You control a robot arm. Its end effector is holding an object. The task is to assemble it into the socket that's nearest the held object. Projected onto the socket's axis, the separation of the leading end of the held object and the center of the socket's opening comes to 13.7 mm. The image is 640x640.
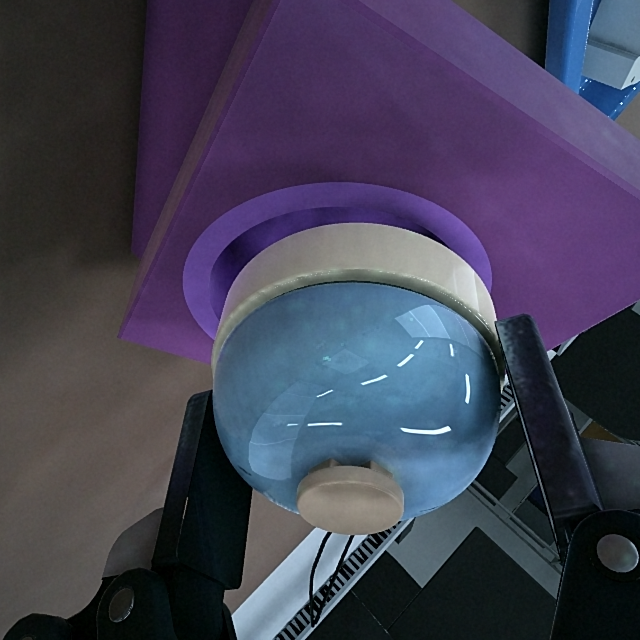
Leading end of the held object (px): [356, 339]
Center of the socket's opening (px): [335, 303]
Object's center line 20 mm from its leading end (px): [353, 402]
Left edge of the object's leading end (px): [225, 336]
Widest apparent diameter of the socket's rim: 256 px
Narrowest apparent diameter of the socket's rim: 161 px
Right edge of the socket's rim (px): [463, 301]
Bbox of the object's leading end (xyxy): [223, 222, 495, 422]
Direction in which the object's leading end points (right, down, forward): [0.08, -0.66, 0.75]
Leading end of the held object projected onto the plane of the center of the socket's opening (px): [354, 296]
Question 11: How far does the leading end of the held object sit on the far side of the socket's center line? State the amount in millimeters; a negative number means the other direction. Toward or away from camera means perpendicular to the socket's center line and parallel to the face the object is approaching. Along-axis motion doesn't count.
-2.9
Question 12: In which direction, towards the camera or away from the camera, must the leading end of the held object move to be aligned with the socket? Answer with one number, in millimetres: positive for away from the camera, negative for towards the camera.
2.9
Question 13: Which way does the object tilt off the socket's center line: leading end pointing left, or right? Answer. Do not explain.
Right
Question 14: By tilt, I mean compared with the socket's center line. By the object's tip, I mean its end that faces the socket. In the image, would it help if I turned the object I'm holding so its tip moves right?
No
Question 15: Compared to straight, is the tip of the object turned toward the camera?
No
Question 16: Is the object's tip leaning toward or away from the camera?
It's leaning away from the camera.
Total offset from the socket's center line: 5.8 mm
